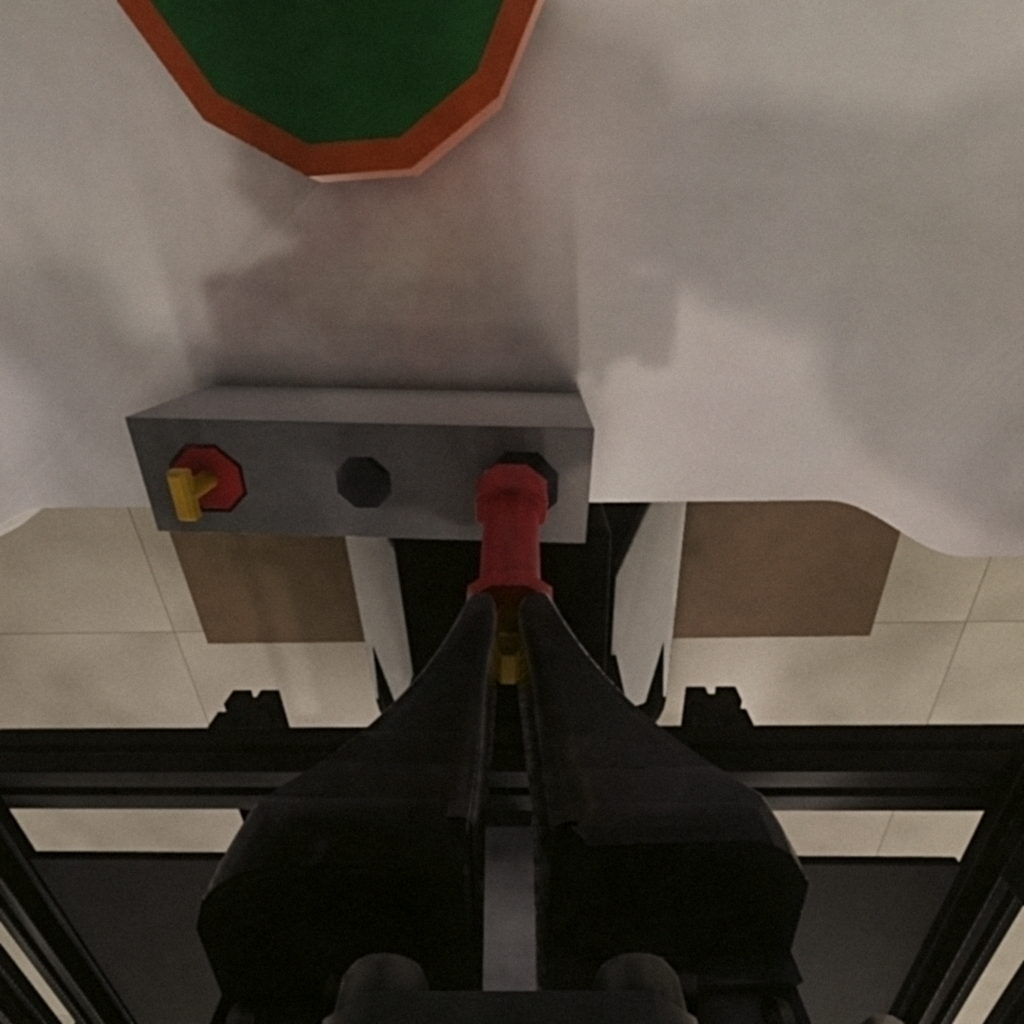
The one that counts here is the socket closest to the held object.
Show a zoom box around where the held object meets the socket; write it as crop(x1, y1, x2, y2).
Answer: crop(330, 340, 670, 680)
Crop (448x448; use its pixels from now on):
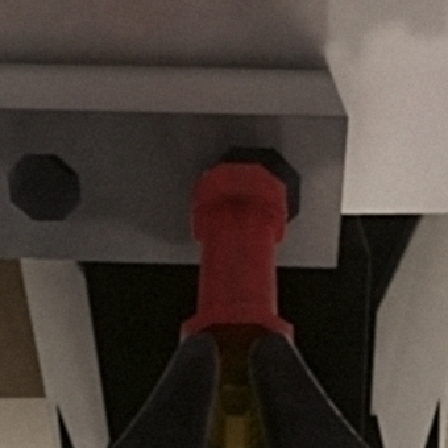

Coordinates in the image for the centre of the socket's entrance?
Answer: (251, 193)

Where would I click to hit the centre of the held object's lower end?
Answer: (239, 194)

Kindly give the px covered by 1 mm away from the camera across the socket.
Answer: 4.2

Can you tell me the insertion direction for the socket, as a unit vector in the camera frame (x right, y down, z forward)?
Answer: [0.03, -0.42, 0.91]

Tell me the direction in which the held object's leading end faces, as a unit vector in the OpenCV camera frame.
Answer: [0.01, -0.72, 0.69]

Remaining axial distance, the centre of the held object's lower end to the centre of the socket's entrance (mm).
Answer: 6 mm

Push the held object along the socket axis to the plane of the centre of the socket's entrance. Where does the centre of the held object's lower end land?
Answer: (240, 184)

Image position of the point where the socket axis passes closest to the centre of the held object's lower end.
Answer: (251, 204)

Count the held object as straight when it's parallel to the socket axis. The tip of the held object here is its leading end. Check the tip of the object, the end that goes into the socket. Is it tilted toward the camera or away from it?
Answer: Toward the camera

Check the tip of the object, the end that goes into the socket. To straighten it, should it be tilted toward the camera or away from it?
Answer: Away from it

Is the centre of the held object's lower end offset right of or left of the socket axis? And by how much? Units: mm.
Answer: 3 mm left

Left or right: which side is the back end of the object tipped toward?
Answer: Right

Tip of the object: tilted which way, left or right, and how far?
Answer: 2° to the left

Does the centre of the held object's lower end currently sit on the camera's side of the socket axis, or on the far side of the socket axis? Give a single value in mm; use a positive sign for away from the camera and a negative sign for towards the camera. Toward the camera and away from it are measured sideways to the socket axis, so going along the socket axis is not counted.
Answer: -2

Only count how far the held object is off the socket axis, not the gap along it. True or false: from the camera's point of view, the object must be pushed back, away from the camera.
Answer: True
